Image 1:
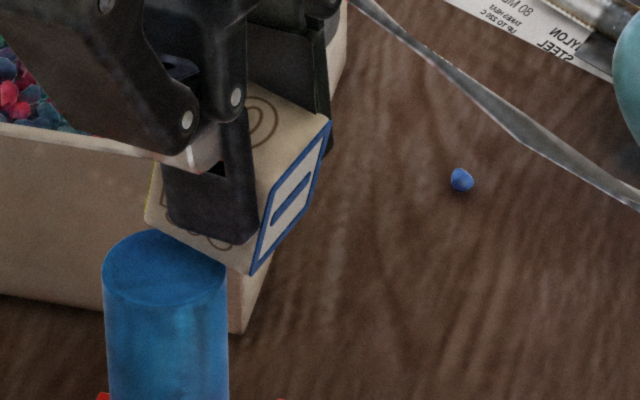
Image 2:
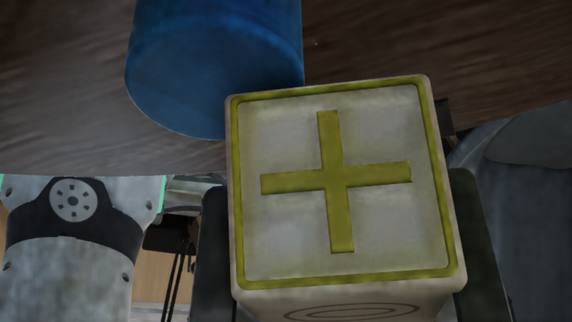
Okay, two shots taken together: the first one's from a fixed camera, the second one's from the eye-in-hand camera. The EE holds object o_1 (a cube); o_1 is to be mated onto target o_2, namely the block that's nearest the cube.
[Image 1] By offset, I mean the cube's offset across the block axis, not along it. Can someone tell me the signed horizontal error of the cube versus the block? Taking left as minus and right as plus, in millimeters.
+15 mm
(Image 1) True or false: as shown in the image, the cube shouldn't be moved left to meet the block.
False
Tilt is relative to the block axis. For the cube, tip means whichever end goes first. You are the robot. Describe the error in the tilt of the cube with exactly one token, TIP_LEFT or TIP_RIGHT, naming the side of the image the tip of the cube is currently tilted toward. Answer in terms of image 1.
TIP_LEFT
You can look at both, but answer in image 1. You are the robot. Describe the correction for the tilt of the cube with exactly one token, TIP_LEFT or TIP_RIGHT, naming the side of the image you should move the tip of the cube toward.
TIP_RIGHT
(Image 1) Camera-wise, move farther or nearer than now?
Nearer
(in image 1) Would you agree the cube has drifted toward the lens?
No
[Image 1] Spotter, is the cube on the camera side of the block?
No
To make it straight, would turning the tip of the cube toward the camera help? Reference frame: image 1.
Yes
